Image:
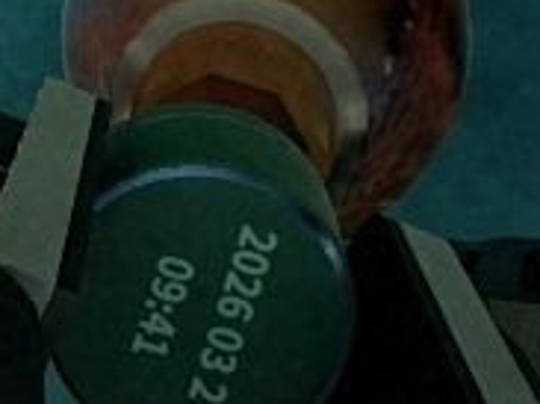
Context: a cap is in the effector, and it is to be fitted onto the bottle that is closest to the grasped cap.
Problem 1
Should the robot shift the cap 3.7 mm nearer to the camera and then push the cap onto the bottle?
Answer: Not yet. Swing the cap's tail end 8 degrees to the left and 2 degrees further from the camera, pivoting on its leading end. Then make that move, and push it straight on.
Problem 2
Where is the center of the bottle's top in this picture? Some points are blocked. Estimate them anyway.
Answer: x=222, y=159
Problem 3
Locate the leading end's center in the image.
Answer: x=194, y=236
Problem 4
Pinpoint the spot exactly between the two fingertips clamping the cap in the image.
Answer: x=201, y=276
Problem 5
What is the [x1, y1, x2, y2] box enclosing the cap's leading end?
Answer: [55, 101, 335, 367]
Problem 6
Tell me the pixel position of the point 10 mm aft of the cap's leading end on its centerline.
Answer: x=195, y=285
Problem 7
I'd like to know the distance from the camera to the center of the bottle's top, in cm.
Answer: 12.4 cm
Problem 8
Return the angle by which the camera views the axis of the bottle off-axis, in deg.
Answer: 22
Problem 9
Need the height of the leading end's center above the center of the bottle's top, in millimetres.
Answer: 12.4
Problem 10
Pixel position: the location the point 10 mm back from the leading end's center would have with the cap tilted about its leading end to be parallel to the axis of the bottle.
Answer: x=180, y=284
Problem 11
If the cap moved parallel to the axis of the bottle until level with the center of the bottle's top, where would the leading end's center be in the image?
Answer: x=208, y=187
